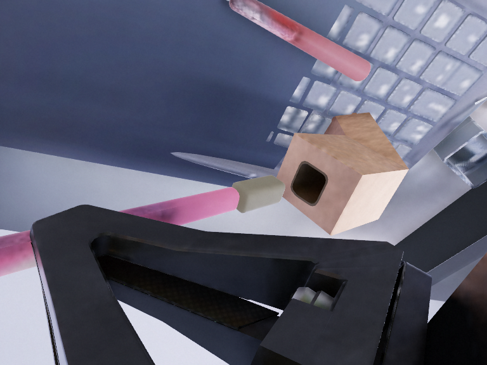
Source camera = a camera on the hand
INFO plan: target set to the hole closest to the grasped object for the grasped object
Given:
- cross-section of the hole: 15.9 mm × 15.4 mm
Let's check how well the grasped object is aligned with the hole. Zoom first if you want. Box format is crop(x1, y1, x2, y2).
crop(200, 100, 380, 280)
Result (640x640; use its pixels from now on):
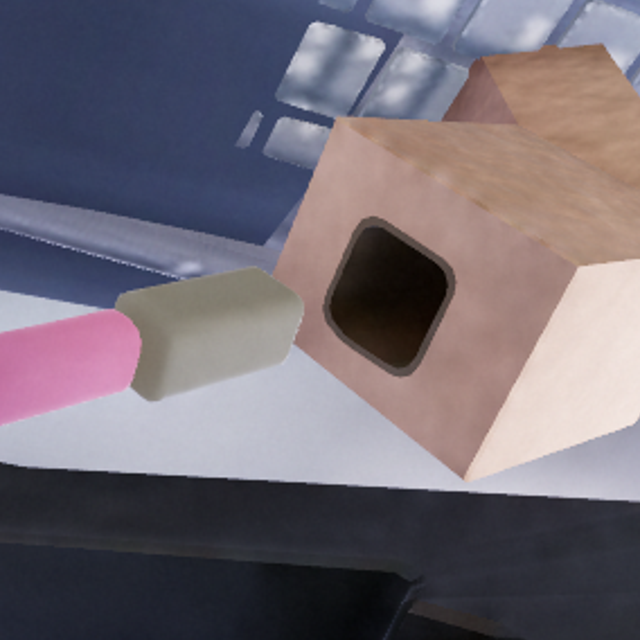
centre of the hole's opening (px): [385, 297]
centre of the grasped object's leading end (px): [269, 314]
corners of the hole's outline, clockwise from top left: [366, 216], [455, 275], [404, 380], [322, 317]
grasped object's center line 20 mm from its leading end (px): [151, 345]
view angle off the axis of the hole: 36°
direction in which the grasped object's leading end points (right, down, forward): [0.72, -0.16, 0.68]
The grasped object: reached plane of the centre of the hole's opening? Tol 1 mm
no
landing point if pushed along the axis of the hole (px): [365, 301]
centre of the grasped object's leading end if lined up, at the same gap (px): [289, 310]
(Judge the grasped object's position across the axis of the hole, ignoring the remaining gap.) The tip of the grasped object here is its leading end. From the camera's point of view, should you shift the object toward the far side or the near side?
The near side
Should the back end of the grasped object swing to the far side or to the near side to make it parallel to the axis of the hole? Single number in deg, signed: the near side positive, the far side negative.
0
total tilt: 5°
